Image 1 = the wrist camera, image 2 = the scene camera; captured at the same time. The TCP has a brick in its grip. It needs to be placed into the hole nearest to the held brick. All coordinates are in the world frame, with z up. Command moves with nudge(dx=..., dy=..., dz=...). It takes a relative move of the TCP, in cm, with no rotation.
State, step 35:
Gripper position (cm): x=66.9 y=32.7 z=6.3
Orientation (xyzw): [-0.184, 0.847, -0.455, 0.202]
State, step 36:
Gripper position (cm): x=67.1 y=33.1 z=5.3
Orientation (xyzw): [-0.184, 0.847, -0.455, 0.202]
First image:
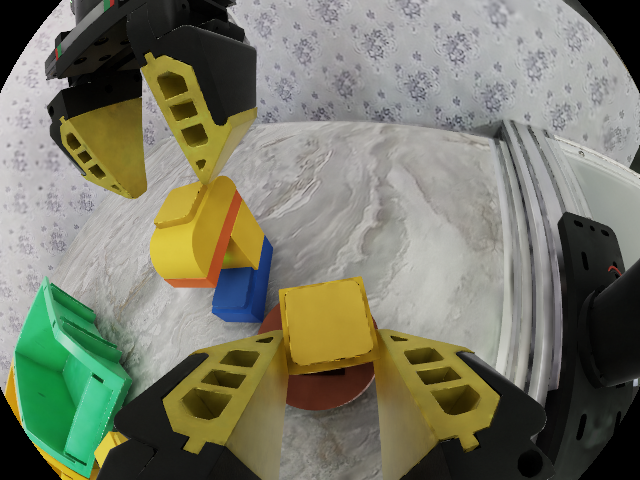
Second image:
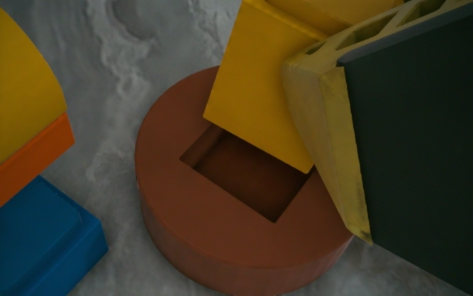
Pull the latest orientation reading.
[-0.184, 0.847, -0.455, 0.202]
